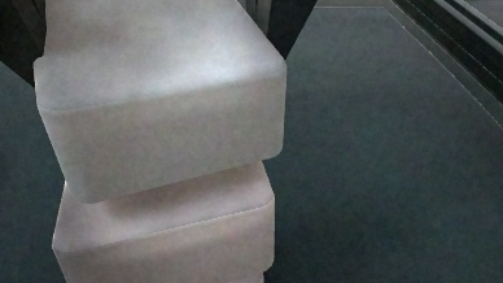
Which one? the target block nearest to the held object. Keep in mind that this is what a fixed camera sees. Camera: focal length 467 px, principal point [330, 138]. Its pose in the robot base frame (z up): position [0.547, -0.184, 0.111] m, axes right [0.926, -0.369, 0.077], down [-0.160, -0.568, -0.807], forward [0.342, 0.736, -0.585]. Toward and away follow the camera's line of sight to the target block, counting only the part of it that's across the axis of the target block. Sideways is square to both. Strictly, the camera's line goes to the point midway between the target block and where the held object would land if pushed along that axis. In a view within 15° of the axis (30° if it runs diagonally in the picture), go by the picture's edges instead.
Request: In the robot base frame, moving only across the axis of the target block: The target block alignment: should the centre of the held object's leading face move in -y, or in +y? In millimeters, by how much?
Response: 5.4 mm -y

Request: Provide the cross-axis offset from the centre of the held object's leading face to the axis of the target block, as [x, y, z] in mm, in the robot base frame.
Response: [-1.7, -5.4, 0.0]

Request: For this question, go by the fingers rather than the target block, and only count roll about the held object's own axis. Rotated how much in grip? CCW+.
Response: +6°

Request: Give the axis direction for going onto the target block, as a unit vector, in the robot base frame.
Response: [0.00, 0.00, -1.00]

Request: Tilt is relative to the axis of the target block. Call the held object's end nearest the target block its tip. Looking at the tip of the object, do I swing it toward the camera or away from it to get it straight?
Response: Toward

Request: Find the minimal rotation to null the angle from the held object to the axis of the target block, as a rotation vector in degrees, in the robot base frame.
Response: [-6, 1, 0]

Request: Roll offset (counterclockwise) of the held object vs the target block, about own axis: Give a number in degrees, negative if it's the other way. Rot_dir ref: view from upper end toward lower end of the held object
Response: 6

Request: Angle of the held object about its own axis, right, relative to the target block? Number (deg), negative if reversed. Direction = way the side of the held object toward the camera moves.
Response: 6

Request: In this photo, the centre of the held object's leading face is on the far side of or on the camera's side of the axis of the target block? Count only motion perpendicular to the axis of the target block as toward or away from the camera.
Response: Far side

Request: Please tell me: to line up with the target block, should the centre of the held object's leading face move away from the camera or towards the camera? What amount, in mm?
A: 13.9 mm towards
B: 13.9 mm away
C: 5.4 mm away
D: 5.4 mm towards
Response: D

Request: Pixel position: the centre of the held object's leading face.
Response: [166, 117]

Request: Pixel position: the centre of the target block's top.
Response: [165, 162]

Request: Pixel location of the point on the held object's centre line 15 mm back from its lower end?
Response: [156, 58]

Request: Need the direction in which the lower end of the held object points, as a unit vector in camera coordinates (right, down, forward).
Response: [-0.10, 0.74, 0.66]

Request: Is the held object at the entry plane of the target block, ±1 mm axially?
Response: No

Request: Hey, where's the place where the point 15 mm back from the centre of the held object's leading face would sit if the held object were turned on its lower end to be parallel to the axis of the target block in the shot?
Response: [156, 54]

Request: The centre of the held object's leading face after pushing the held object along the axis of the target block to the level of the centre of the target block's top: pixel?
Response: [170, 146]

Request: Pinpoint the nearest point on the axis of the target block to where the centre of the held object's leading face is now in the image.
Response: [160, 132]
